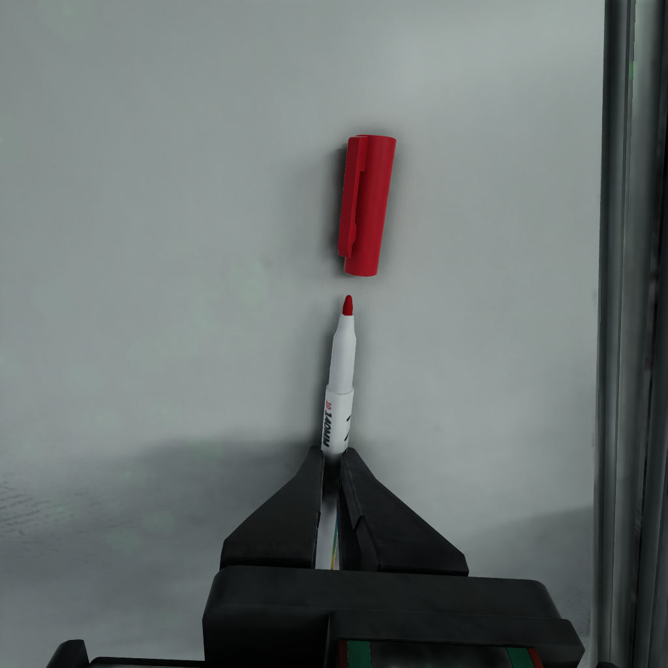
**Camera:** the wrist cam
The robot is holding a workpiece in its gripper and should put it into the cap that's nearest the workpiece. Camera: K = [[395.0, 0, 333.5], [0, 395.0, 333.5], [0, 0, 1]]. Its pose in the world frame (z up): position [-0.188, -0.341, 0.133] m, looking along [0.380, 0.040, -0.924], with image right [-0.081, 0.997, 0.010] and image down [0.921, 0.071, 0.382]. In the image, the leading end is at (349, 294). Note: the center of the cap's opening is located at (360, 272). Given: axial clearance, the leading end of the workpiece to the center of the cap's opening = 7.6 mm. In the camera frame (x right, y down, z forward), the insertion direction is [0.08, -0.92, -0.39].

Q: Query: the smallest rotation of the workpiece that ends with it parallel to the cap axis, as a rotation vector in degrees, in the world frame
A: [0, 1, 0]

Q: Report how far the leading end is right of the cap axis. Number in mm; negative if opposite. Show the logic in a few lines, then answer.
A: Leading end at (349, 294), cap at (360, 272)
Gap along the axis ≈ 7.6 mm
Pushed straight in, it lands at (351, 272)
Its miss has a component of 9.2 px left
Scale that way ≈ 3.07 px/mm
Offset = 9.2 / 3.07 = 3.0 mm
Final answer: -3.0

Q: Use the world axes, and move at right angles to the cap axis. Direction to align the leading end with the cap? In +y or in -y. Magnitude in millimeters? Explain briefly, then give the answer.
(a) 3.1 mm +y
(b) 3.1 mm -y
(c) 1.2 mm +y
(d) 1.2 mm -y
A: Move right ≈ 3.0 mm, along [0.00, 1.00, 0.09]
Move away from the camera ≈ 1.5 mm, along [-0.01, 0.09, -1.00]
y: 3.0 × 1.0 + 1.5 × 0.09 = 3.1 mm
Final answer: a

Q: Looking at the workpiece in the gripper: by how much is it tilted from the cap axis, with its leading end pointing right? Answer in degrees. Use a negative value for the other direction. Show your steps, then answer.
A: Leading end at (349, 294)
50 mm back along its center line: (336, 422)
If it were straight, that would be at (336, 420)
The difference has a component of 0.6 px right
At about 2.64 px/mm, that's 0.6 / 2.64 = 0.2 mm
Its tail end leans asin(0.2 / 50) = 0° that way
Final answer: 0

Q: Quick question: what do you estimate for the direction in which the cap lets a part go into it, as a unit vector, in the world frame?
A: [-1.00, 0.00, 0.01]

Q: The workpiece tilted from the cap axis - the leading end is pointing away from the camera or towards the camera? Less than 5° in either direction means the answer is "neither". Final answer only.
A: neither
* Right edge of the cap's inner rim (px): (374, 273)
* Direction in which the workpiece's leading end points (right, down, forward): [0.08, -0.93, -0.37]
